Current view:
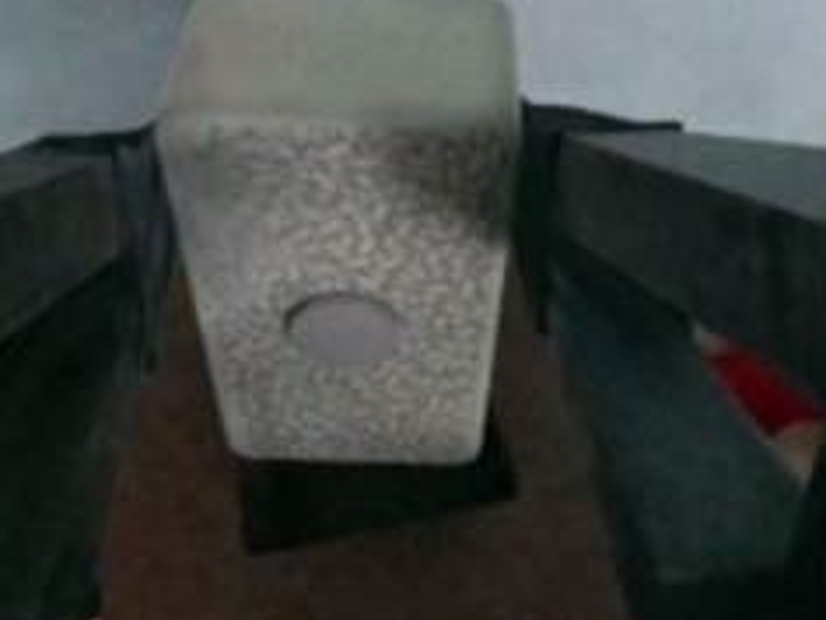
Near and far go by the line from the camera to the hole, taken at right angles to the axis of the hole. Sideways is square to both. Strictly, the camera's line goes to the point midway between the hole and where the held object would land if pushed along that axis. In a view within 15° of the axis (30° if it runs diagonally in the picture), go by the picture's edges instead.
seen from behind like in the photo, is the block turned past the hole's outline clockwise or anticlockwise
clockwise
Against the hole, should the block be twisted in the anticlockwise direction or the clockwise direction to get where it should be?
anticlockwise
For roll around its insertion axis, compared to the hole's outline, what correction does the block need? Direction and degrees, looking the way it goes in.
Counterclockwise 12°
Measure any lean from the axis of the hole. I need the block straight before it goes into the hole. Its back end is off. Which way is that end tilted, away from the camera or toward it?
Away from the camera.
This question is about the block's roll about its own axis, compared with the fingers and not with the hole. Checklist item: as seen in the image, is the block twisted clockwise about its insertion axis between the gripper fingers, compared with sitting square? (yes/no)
Yes
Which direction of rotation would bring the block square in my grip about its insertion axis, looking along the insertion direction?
Counterclockwise
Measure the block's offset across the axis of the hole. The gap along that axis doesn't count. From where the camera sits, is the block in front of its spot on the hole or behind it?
behind
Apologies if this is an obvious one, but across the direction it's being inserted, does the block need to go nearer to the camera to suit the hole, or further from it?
nearer
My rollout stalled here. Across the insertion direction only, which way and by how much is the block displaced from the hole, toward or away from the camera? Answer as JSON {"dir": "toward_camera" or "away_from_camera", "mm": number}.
{"dir": "away_from_camera", "mm": 5.5}
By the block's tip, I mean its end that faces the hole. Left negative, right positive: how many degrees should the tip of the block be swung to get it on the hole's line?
8°
